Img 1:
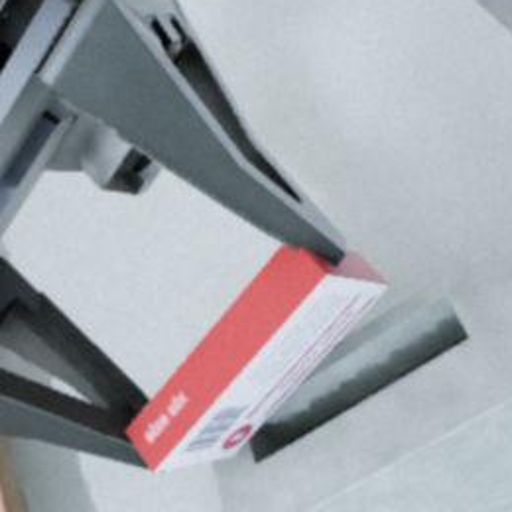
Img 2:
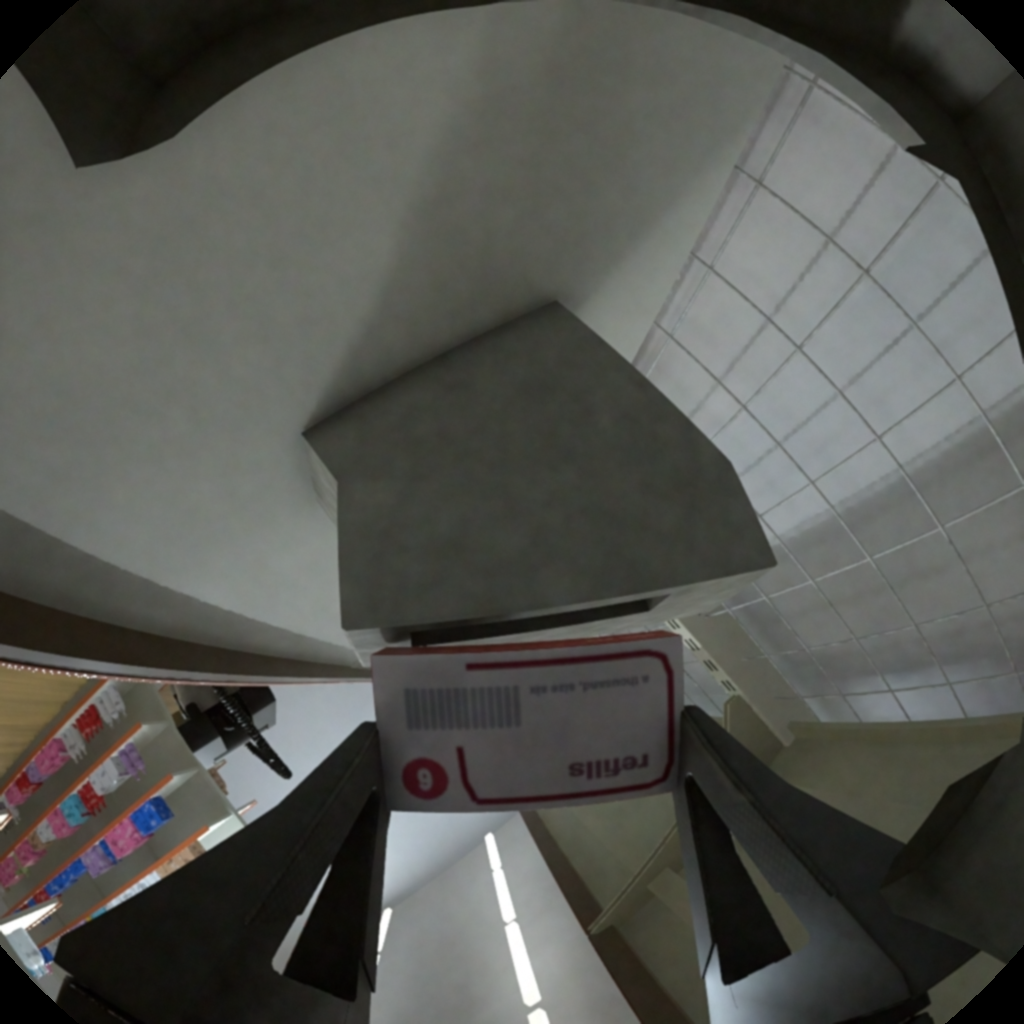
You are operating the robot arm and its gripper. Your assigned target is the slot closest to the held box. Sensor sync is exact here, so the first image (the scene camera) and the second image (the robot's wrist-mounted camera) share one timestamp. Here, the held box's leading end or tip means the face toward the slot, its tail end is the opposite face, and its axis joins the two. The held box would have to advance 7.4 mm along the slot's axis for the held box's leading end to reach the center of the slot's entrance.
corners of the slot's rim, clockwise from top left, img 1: [243, 420], [445, 294], [469, 337], [255, 464]
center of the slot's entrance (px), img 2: [546, 622]
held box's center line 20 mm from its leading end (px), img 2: [532, 733]
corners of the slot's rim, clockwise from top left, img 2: [410, 631], [672, 593], [649, 611], [411, 647]
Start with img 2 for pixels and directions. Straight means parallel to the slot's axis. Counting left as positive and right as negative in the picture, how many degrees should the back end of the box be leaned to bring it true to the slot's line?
-9.4°
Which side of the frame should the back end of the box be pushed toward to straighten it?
Right
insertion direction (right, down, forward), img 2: [-0.20, -0.85, 0.48]
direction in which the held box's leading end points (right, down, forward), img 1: [0.57, 0.12, 0.81]
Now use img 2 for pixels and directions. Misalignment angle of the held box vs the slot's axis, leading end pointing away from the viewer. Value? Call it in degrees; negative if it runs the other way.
-19.5
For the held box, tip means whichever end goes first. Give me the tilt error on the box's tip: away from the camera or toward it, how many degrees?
Toward the camera, 19.5°
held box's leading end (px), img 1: [292, 357]
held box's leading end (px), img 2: [527, 645]
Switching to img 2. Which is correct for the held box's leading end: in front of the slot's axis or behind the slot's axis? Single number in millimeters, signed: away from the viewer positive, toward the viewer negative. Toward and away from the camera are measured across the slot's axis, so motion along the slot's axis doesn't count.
-13
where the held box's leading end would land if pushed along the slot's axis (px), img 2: [520, 613]
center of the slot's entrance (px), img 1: [347, 382]
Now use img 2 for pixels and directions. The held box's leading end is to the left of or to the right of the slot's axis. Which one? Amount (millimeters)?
5 mm left
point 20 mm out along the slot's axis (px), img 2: [564, 701]
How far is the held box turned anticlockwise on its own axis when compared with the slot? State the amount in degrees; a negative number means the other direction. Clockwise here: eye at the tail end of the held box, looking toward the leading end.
12.8
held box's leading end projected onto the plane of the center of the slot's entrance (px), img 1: [307, 366]
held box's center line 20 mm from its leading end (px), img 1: [254, 357]
